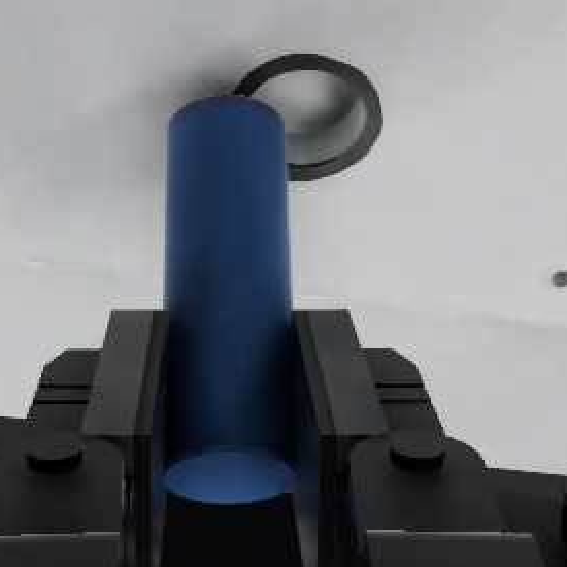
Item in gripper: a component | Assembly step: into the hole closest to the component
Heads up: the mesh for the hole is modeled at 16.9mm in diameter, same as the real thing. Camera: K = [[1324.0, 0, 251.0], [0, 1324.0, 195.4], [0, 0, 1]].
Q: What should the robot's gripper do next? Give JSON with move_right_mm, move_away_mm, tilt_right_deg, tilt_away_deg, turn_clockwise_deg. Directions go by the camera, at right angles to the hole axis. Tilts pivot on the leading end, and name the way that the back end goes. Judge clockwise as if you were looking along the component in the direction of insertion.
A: {"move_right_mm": 10.7, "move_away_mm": 2.2, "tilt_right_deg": 0, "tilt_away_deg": -15, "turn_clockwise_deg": 0}
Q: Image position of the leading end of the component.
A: (226, 129)
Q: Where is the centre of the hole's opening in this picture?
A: (304, 120)
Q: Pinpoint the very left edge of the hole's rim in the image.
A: (241, 123)
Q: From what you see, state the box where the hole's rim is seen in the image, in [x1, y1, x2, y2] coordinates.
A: [242, 69, 365, 168]
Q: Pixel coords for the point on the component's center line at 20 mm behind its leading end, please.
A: (227, 255)
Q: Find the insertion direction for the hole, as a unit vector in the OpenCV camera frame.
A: [-0.02, -0.65, 0.76]
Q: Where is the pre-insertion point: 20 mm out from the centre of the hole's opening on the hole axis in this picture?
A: (311, 216)
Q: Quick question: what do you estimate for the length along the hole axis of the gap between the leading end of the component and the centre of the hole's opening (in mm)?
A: 4.0
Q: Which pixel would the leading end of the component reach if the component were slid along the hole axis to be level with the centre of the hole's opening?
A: (226, 110)
